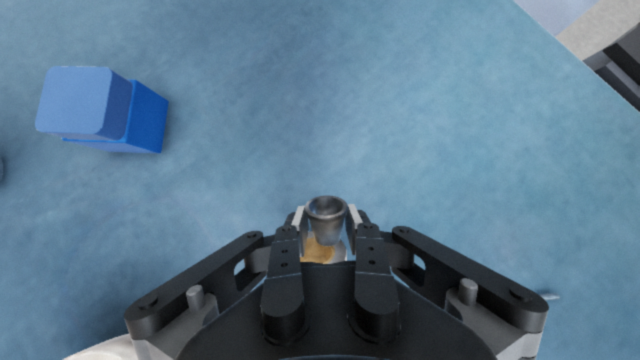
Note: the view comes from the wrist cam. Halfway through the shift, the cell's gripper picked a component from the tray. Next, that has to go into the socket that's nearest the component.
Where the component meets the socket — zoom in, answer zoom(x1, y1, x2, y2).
zoom(260, 180, 370, 290)
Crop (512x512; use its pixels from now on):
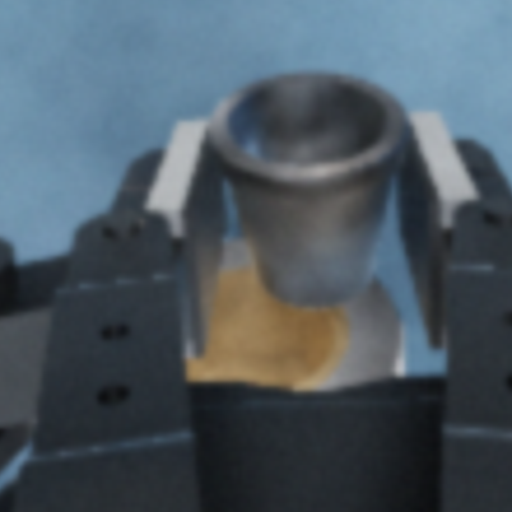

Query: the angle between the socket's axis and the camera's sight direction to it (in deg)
47.1 degrees

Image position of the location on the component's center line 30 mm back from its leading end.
(308, 124)

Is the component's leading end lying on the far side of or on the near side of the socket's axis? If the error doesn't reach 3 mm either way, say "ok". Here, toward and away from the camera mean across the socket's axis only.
far side

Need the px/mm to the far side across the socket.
4.4

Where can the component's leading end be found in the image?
(314, 271)

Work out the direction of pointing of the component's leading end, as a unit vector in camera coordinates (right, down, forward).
[0.05, 0.91, 0.41]

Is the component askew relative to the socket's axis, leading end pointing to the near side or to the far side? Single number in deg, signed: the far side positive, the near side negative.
+1.4

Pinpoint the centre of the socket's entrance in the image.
(251, 331)

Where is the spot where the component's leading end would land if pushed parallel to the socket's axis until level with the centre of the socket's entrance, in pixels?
(315, 282)

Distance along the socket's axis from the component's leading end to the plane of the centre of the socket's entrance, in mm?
2.5 mm
